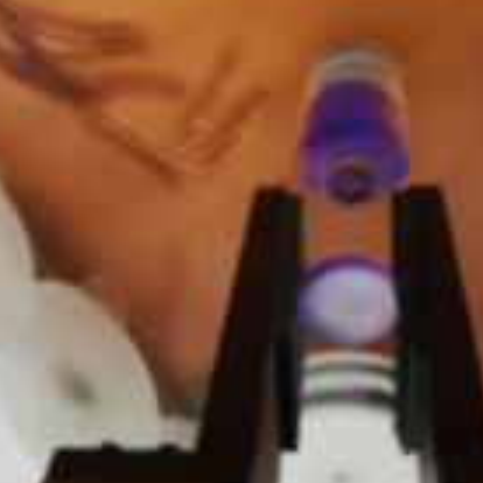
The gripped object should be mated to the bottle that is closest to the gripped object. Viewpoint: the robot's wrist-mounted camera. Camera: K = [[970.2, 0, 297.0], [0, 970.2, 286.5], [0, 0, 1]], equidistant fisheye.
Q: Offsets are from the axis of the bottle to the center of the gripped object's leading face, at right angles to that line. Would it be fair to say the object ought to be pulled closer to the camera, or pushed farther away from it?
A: pushed
